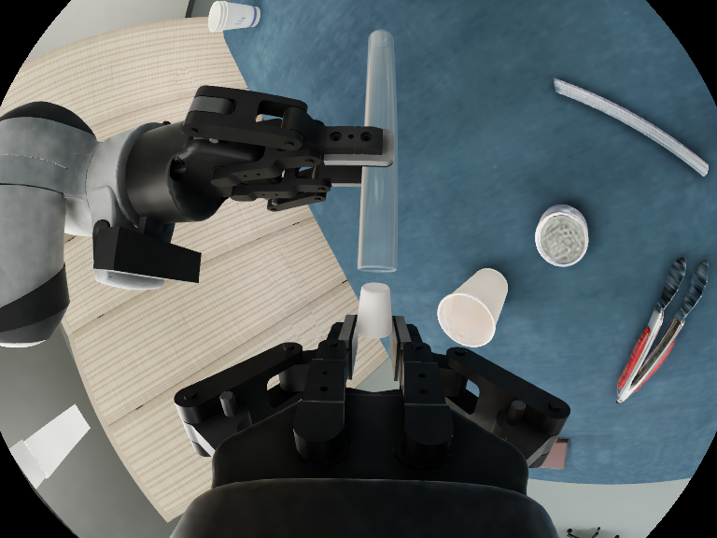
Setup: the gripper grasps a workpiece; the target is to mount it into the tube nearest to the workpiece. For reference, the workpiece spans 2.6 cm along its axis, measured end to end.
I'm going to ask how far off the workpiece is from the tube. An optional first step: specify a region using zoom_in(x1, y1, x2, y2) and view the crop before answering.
zoom_in(310, 220, 430, 340)
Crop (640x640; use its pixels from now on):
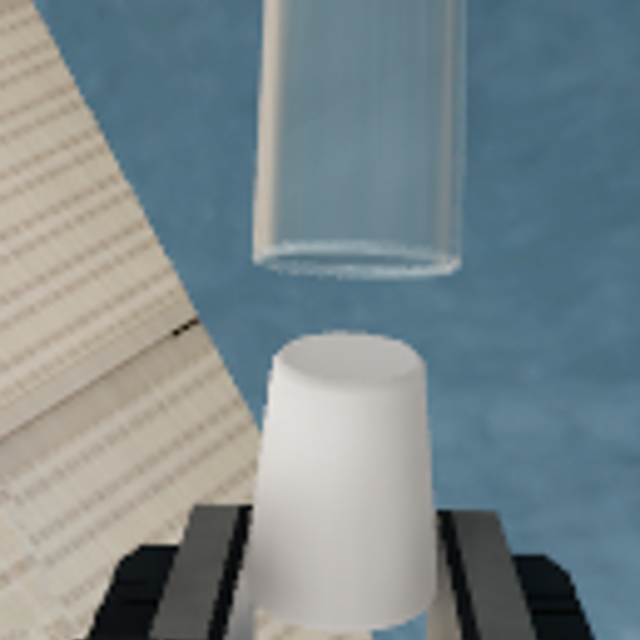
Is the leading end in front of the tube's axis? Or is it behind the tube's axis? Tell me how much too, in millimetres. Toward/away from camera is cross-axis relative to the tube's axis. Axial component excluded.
Hard to tell from this view: probably between 11.0 mm in front and 7.0 mm behind. I'd look again from closer, or from another side.
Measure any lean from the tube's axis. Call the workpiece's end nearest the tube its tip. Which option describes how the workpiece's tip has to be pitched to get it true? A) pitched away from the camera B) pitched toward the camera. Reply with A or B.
A
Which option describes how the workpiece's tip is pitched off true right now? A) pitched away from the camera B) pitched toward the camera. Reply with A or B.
B
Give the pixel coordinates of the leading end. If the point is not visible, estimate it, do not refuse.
(349, 356)
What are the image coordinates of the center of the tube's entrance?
(356, 266)
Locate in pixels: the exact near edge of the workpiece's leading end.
(348, 384)
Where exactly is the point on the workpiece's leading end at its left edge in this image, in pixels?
(272, 353)
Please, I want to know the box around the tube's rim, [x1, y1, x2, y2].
[264, 254, 449, 277]
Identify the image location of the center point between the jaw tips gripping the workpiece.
(341, 615)
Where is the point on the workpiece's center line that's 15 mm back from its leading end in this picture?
(344, 491)
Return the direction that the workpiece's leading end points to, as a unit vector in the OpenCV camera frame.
[0.01, -0.96, -0.28]
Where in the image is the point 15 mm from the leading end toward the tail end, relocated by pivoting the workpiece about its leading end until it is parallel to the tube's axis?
(342, 506)
